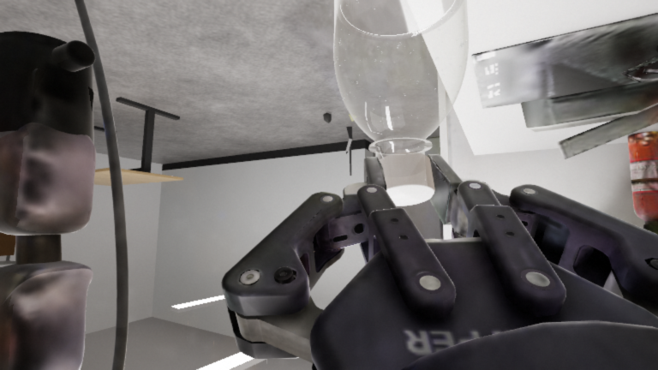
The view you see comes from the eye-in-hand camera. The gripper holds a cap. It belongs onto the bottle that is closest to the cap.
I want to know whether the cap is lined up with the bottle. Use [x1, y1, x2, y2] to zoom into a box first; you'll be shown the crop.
[340, 120, 450, 230]
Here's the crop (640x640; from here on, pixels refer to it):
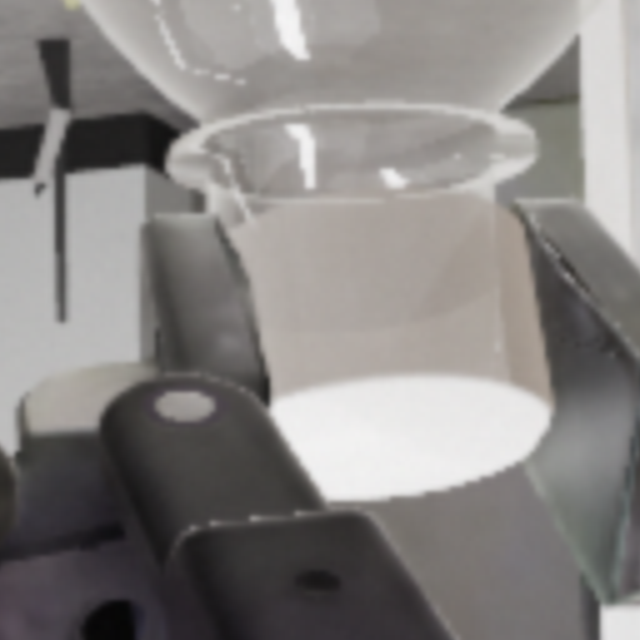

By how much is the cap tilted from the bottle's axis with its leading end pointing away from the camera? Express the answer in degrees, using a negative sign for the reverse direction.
16

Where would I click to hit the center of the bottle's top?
(348, 171)

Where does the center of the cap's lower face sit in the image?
(359, 265)

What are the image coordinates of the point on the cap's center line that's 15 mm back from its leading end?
(378, 415)

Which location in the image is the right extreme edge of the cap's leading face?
(527, 247)

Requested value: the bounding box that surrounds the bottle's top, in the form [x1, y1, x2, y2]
[166, 126, 537, 208]

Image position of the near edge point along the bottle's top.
(346, 127)

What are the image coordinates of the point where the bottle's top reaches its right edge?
(536, 163)

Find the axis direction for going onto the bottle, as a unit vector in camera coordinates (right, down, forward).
[0.01, -0.99, 0.12]

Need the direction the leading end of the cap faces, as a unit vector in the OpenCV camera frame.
[-0.02, -0.91, 0.40]

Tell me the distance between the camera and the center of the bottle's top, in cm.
17.5 cm

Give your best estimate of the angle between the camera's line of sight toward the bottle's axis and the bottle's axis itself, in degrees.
77 degrees

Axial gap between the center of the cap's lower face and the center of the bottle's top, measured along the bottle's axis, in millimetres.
8.9 mm

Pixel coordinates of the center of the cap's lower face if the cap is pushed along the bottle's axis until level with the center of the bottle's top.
(358, 170)

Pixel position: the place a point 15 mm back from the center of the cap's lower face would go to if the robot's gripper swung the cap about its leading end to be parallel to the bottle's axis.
(362, 427)

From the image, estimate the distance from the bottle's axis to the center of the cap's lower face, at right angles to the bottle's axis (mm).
0.9 mm
